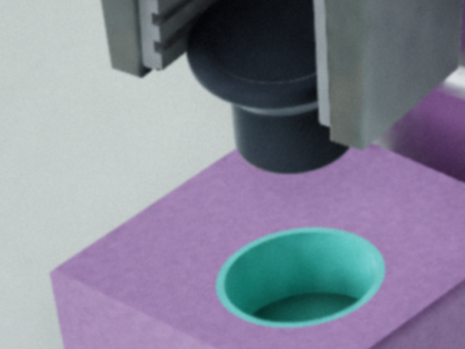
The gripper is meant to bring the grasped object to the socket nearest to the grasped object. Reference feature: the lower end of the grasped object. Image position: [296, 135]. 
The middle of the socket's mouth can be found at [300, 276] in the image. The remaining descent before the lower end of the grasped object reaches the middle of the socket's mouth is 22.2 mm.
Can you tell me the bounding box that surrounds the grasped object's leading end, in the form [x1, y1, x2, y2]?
[234, 95, 358, 175]
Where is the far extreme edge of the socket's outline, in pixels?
[294, 233]
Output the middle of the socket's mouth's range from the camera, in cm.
52.4 cm
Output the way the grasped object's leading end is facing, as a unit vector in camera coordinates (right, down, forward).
[0.08, 0.75, 0.66]
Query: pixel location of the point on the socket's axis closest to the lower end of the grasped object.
[280, 139]
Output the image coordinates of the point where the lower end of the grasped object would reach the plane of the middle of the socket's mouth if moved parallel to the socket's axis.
[316, 271]
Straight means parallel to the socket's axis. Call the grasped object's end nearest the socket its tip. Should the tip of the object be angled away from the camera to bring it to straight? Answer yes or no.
no
